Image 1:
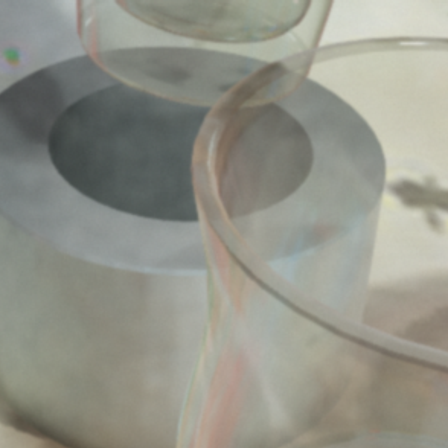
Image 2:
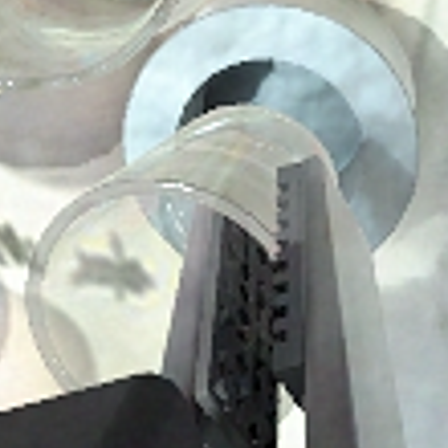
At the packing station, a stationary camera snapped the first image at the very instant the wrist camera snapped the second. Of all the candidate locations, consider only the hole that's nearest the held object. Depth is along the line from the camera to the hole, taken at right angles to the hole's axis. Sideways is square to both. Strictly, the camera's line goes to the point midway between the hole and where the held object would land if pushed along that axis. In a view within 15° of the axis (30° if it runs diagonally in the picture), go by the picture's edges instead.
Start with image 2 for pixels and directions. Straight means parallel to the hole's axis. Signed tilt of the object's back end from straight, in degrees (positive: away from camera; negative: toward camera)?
+3.7°
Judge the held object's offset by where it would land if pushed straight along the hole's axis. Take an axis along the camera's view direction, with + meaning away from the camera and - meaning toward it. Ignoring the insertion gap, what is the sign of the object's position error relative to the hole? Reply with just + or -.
+
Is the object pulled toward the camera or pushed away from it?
pushed
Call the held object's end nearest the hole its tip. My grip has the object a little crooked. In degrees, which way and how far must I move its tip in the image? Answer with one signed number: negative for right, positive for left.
4.7°
